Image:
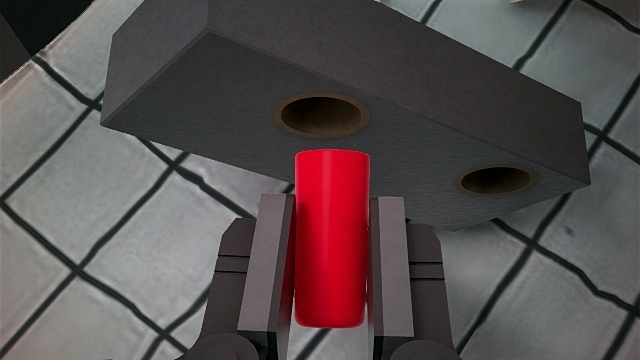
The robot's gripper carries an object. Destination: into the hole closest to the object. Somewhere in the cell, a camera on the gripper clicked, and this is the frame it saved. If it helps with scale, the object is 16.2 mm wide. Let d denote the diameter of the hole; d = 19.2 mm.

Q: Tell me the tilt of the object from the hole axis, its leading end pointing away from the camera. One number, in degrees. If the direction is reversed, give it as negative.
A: -15
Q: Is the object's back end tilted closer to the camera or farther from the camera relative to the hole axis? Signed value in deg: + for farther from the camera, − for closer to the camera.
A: 15
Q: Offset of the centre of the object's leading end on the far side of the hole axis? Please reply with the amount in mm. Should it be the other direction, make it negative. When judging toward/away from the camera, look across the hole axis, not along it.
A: -10.1
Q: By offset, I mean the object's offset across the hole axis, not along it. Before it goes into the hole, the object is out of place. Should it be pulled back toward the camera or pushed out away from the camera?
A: Pushed out
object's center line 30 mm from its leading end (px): [330, 295]
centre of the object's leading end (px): [332, 155]
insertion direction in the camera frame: [0.02, -0.92, 0.39]
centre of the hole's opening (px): [321, 116]
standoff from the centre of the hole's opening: 14.8 mm
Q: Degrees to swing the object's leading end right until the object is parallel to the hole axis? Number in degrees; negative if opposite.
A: 0
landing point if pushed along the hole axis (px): [333, 95]
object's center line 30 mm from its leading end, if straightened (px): [330, 290]
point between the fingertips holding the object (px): [331, 249]
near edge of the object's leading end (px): [333, 148]
